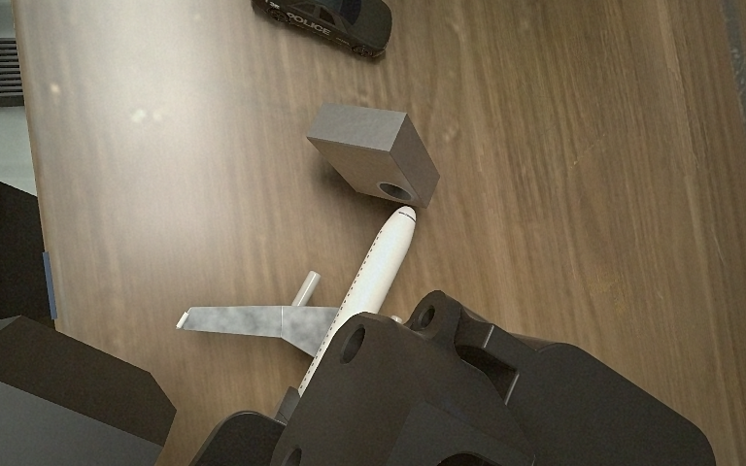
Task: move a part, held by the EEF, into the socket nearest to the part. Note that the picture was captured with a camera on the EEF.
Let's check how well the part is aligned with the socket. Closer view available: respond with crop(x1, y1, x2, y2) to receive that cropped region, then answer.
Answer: crop(310, 160, 480, 330)
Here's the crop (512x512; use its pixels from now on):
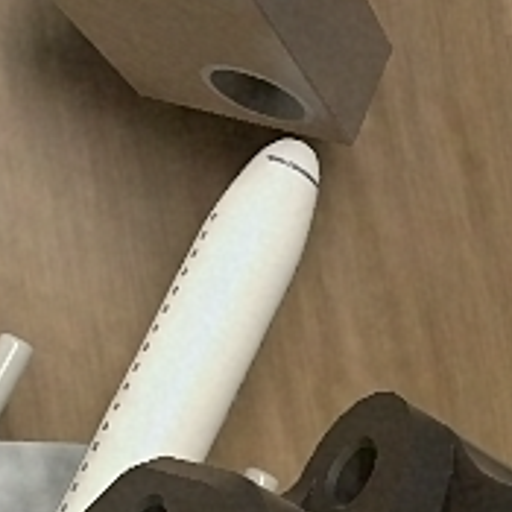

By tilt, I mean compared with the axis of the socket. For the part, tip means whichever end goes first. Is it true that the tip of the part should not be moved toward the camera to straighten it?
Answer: No

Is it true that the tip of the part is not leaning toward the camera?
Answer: Yes

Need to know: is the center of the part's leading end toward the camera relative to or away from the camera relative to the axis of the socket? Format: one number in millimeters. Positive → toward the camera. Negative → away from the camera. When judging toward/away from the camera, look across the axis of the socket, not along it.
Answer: -1.6

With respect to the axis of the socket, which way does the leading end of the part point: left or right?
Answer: Right

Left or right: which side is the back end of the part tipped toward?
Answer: Left

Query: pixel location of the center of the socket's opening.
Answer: (256, 95)

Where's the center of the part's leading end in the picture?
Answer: (301, 141)

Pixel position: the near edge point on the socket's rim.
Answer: (262, 79)

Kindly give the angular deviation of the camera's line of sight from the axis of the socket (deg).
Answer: 72 degrees

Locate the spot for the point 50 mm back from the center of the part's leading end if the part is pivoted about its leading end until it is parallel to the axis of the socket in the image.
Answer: (176, 442)

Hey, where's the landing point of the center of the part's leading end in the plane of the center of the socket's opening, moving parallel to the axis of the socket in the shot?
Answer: (310, 121)
